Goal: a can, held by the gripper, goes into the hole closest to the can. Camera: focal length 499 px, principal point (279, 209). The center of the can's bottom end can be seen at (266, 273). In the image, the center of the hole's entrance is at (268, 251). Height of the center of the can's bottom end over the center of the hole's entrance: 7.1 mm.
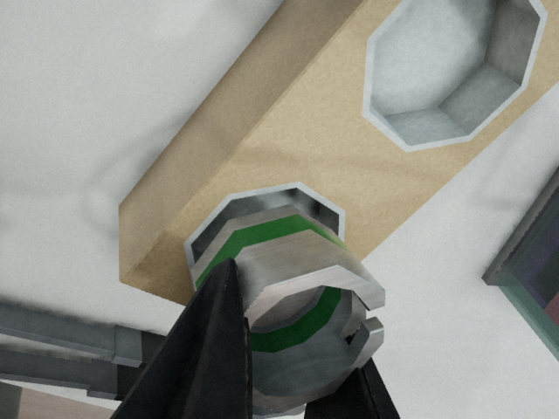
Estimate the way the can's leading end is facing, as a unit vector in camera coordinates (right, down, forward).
[-0.34, -0.46, 0.82]

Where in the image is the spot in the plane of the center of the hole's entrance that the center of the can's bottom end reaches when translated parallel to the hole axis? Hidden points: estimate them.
(261, 256)

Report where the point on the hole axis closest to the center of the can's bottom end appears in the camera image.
(274, 268)

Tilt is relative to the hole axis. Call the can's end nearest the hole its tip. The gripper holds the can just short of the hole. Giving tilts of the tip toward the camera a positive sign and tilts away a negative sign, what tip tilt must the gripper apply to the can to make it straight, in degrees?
+7°

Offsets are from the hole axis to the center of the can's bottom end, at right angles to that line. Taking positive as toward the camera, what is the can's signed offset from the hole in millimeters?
-0.8 mm

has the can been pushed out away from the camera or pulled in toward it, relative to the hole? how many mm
pushed out away from the camera, 0.8 mm

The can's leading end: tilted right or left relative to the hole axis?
left

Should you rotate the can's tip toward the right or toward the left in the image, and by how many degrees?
Toward the right, 8°

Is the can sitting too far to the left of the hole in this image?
Yes

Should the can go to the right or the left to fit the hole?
It should go to the right.
